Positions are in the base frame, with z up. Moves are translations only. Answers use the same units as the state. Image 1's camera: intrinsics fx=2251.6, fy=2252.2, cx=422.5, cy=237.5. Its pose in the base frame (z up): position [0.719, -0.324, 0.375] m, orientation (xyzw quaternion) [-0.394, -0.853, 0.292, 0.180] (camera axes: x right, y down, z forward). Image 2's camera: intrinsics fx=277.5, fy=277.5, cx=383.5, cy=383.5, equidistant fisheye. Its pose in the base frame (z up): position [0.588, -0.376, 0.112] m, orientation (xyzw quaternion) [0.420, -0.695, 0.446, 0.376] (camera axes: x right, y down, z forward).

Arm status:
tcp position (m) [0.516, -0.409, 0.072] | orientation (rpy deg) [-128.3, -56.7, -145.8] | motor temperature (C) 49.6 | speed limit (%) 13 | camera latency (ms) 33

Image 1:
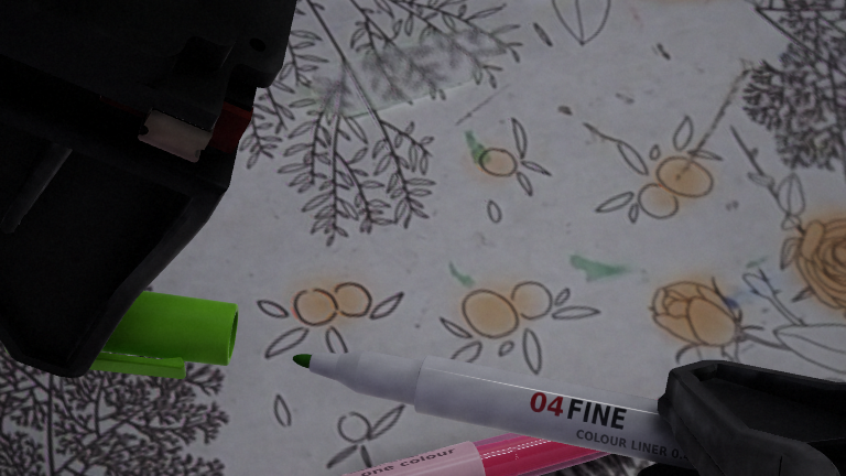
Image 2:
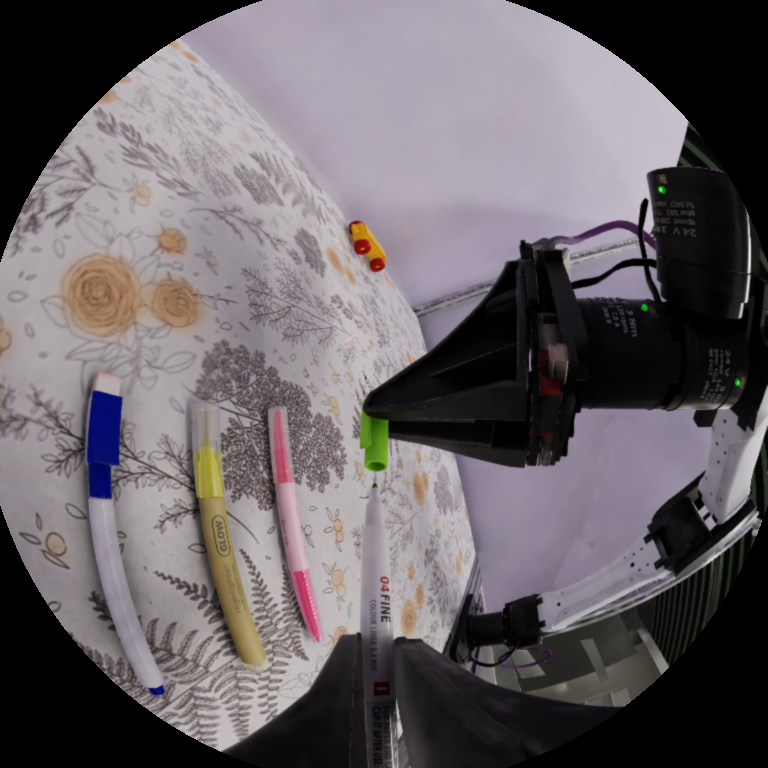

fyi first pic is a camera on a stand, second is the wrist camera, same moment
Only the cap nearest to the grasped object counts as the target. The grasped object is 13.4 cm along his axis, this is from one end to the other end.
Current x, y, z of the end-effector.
[0.516, -0.409, 0.072]
